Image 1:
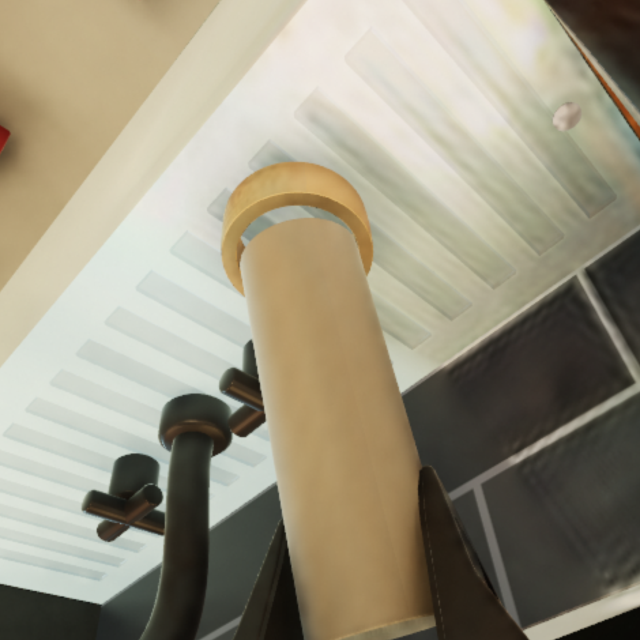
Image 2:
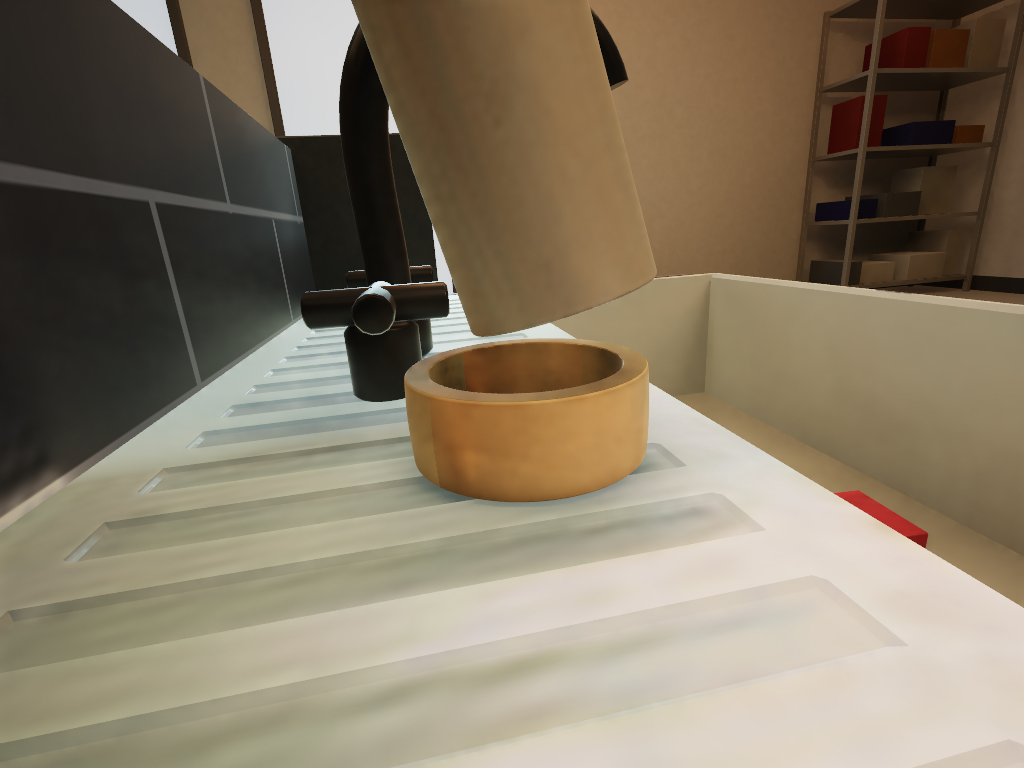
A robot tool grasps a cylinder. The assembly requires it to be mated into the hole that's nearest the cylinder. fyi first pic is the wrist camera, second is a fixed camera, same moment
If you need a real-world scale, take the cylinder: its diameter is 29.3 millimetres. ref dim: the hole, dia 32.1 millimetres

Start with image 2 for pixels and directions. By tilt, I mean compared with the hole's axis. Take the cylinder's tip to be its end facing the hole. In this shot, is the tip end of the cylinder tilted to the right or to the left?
It's tilted to the right.

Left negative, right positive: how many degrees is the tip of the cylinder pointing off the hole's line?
15°

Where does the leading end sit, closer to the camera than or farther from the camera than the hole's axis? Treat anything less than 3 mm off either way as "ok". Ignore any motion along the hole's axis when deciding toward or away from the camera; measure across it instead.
Closer

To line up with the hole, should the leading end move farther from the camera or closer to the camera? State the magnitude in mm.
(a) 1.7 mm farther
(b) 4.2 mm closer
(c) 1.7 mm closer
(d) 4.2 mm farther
d
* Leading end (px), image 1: (299, 258)
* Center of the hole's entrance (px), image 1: (298, 258)
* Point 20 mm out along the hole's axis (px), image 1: (302, 308)
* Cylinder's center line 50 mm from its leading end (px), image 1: (341, 442)
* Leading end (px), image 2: (562, 304)
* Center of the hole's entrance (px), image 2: (524, 362)
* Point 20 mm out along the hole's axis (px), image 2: (517, 240)
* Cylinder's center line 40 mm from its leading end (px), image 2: (474, 20)
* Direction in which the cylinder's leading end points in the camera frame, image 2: [0.32, 0.91, 0.25]
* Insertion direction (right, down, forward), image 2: [0.06, 0.95, 0.29]
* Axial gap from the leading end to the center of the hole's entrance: 10.2 mm
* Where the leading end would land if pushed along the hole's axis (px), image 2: (564, 367)
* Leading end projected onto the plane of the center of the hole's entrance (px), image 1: (297, 234)

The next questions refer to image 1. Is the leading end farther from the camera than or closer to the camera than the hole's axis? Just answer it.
Closer
